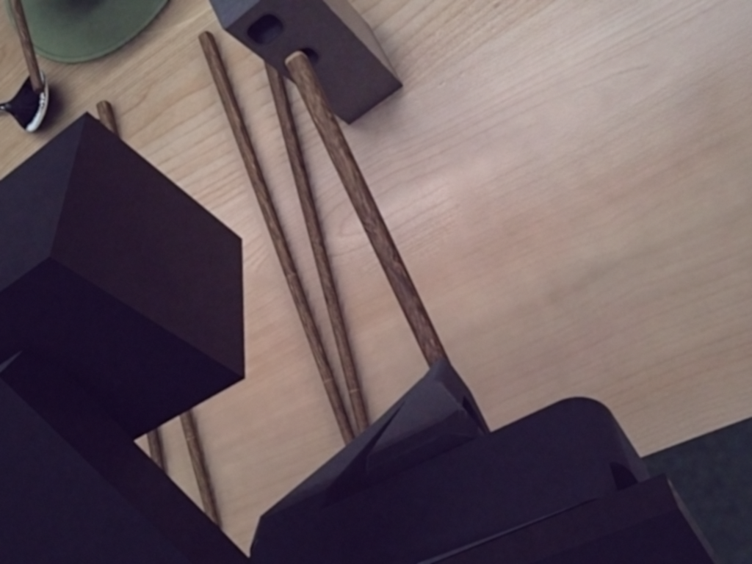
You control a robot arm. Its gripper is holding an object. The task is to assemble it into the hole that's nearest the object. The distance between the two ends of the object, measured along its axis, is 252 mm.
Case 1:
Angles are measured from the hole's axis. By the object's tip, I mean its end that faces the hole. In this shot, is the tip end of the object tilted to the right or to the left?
It's tilted to the right.

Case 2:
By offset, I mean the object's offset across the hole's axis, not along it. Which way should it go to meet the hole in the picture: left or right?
Left

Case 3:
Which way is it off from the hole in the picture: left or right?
Right

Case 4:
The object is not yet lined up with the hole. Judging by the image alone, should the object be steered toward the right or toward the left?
Toward the left
